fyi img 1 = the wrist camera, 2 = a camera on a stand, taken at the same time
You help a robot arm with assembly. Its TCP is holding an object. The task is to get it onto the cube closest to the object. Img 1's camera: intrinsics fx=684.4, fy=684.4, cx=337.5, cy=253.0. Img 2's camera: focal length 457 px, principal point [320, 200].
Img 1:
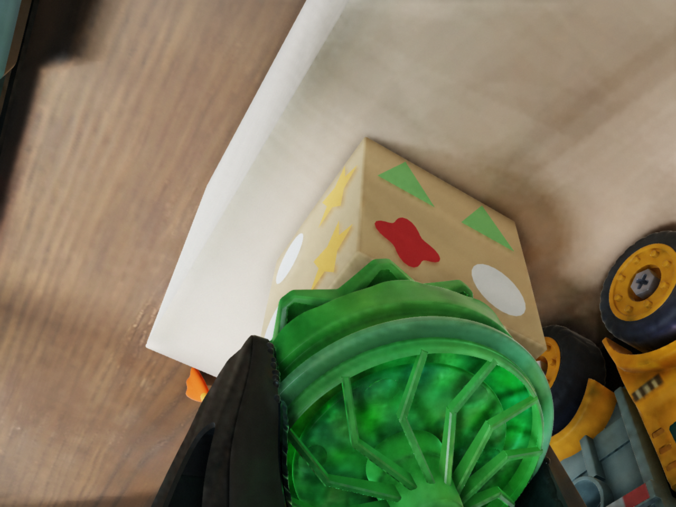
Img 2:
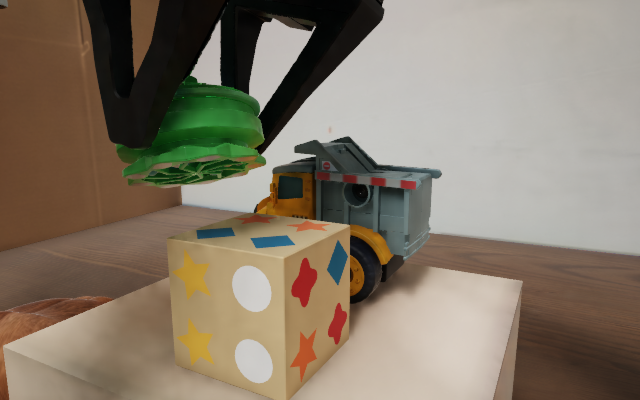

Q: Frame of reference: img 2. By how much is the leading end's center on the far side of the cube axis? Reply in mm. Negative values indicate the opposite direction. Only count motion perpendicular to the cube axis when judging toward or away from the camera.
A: -2.2
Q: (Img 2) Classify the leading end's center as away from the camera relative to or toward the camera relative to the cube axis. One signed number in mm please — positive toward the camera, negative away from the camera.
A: 2.2
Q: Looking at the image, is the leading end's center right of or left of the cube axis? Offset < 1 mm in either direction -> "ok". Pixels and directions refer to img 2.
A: left
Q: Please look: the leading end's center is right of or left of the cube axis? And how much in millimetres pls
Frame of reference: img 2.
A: left, 22.7 mm
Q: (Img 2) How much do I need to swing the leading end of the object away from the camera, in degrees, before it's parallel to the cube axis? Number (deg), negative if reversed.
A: 18
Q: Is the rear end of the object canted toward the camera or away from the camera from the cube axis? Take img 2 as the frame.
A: away
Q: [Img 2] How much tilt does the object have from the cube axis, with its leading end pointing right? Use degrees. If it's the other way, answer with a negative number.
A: 7
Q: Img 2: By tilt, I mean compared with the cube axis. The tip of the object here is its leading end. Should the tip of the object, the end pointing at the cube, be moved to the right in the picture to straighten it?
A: No
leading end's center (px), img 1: [367, 377]
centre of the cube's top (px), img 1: [392, 372]
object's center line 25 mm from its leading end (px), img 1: [412, 477]
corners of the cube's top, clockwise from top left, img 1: [356, 252], [551, 352], [419, 464], [247, 390]
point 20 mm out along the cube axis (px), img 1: [392, 445]
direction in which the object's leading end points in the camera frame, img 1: [-0.23, -0.45, 0.86]
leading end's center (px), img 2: [197, 173]
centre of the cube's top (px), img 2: [263, 229]
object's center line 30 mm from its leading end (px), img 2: [184, 92]
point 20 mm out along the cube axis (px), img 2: [262, 176]
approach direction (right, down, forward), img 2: [0.00, 0.98, 0.19]
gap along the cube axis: 21.8 mm
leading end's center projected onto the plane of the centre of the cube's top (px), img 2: [200, 233]
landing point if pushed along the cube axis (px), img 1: [370, 298]
